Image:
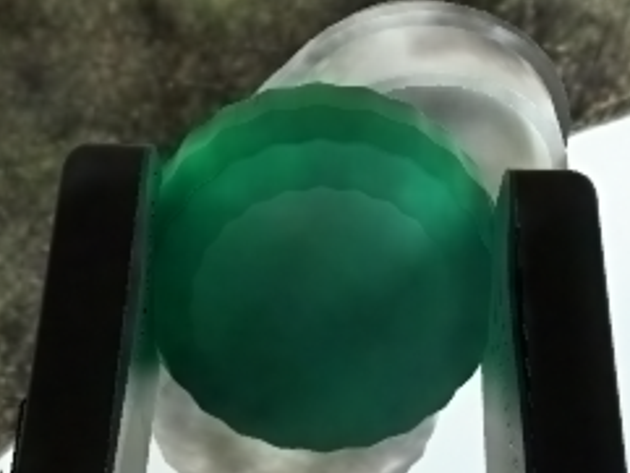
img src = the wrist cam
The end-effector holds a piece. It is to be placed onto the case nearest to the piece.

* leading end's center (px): [319, 248]
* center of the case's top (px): [425, 188]
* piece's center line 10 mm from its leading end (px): [322, 307]
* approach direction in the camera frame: [-0.01, -0.50, 0.87]
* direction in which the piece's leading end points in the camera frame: [0.01, -0.24, 0.97]
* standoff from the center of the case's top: 7.4 mm
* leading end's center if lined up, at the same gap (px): [433, 245]
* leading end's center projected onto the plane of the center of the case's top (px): [316, 191]
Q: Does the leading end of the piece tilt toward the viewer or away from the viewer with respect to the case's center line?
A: away
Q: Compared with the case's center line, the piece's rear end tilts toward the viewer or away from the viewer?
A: toward
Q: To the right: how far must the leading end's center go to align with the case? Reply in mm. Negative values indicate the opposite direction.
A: 10.1
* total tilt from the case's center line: 16 deg
